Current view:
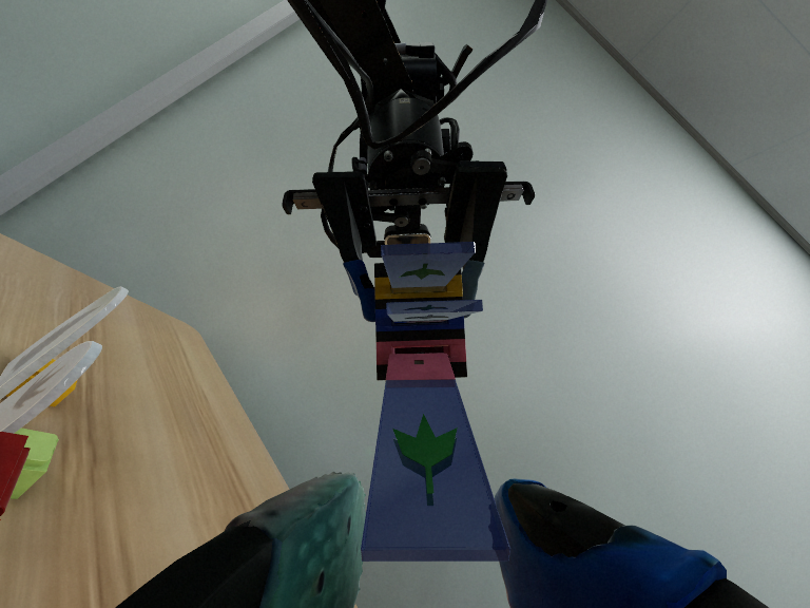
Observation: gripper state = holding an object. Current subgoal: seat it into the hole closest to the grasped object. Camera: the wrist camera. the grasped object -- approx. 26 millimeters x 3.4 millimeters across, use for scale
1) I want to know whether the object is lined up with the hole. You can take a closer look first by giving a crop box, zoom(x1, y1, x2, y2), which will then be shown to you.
zoom(210, 208, 610, 608)
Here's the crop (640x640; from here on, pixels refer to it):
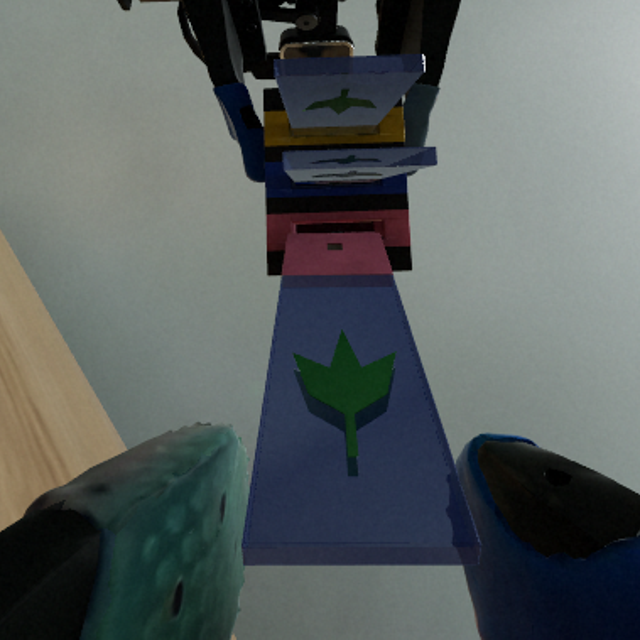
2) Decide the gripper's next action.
Swing the object's back end 21 degrees up in the image, pivoting on its leading end. Move the object 2.1 mm right and 1.6 mm up in the image. Then guide it straight in.
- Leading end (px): [333, 238]
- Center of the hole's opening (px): [338, 229]
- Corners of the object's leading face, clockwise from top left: [287, 233], [379, 232], [379, 243], [287, 244]
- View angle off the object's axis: 26 degrees
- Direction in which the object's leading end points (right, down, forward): [0.01, -0.26, 0.97]
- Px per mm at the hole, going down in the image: 3.3
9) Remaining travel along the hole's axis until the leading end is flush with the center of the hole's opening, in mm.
Can't tell exactly from nearly end-on: roughly 1 to 15 mm. A look from the side would settle it.
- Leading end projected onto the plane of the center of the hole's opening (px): [332, 235]
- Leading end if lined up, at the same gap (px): [341, 232]
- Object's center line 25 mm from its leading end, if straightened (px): [339, 249]
